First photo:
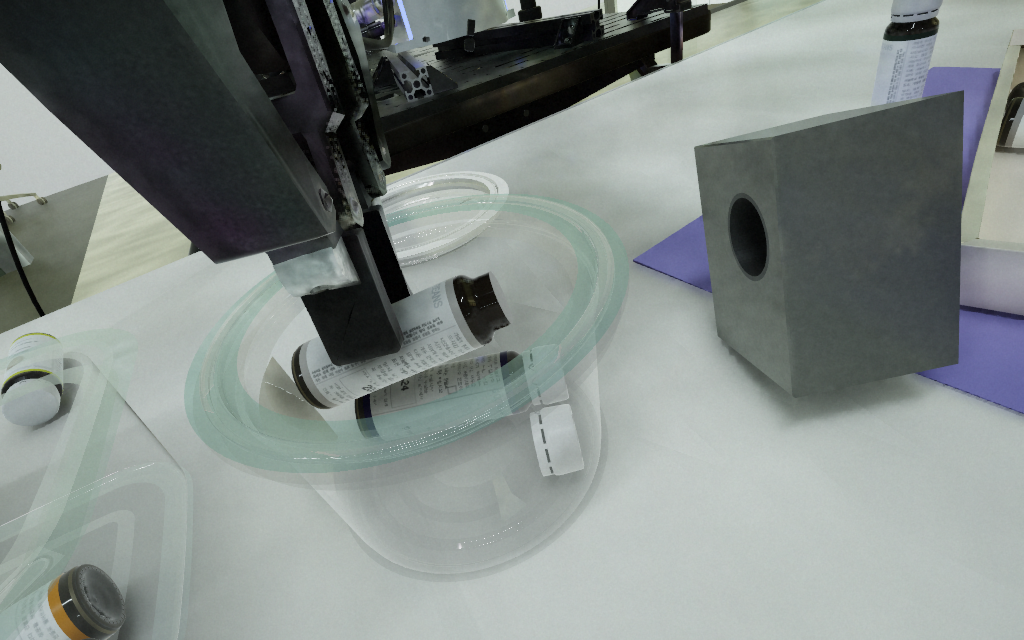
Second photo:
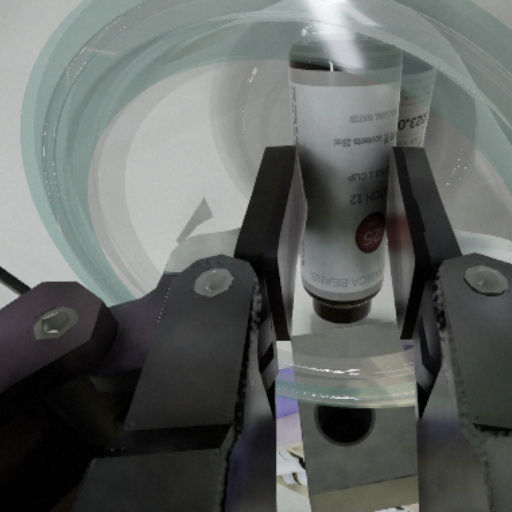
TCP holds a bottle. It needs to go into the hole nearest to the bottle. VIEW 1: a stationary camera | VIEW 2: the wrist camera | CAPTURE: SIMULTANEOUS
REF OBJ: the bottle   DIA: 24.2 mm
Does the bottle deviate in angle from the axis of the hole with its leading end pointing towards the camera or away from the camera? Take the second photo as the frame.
Towards

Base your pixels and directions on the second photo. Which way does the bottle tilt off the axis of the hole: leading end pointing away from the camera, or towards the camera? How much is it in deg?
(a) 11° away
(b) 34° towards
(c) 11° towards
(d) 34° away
c

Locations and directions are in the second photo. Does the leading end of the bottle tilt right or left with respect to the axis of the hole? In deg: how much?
1° right

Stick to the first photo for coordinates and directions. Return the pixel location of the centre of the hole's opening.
[747, 237]

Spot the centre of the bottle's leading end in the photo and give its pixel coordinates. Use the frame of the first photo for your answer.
[501, 297]

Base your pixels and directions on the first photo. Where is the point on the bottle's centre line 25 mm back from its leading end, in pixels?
[431, 327]

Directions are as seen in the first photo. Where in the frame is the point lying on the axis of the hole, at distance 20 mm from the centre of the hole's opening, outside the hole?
[683, 252]

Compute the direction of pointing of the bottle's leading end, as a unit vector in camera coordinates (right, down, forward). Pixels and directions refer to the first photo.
[0.91, -0.38, -0.15]

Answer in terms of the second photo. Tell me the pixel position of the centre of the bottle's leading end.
[342, 303]

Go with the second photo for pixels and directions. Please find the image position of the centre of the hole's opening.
[344, 414]

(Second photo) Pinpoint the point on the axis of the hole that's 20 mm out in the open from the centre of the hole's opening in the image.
[345, 393]

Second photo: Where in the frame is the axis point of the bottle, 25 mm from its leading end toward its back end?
[342, 232]

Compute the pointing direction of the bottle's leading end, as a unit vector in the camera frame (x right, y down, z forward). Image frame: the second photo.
[0.02, 0.84, 0.54]

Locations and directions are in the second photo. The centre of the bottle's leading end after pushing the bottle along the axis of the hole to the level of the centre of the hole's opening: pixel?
[339, 414]

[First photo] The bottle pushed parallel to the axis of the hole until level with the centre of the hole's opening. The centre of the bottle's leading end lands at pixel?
[750, 239]

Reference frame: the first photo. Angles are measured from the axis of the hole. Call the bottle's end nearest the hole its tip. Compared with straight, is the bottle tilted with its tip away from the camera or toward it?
It's tilted with its tip toward the camera.
